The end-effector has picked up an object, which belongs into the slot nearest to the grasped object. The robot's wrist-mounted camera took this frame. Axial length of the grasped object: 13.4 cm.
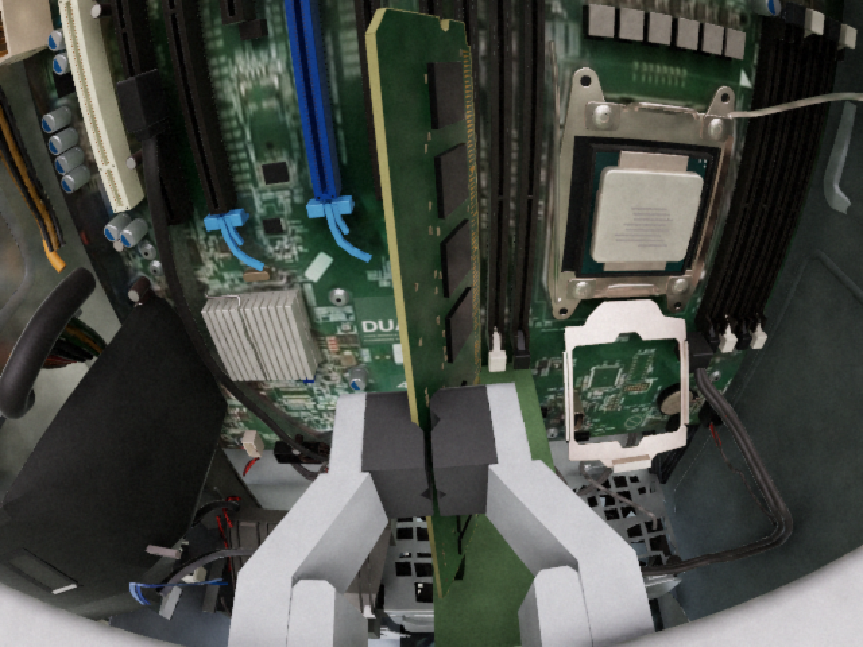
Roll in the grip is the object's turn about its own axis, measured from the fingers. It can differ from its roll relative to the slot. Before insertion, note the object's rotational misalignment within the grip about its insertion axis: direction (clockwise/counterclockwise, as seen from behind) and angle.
Clockwise, 24.3°

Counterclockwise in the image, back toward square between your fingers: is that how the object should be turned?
Yes

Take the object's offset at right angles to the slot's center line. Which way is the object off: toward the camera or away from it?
Toward the camera, 15 mm.

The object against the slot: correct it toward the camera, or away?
away

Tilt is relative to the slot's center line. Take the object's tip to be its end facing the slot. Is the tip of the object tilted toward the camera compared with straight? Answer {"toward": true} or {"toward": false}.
{"toward": true}

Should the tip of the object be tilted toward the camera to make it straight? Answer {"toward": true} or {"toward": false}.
{"toward": false}

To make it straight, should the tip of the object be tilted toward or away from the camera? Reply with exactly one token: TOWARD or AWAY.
AWAY

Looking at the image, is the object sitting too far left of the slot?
No

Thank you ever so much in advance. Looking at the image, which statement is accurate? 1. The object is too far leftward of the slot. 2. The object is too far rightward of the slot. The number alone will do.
2

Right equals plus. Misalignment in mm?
1 mm
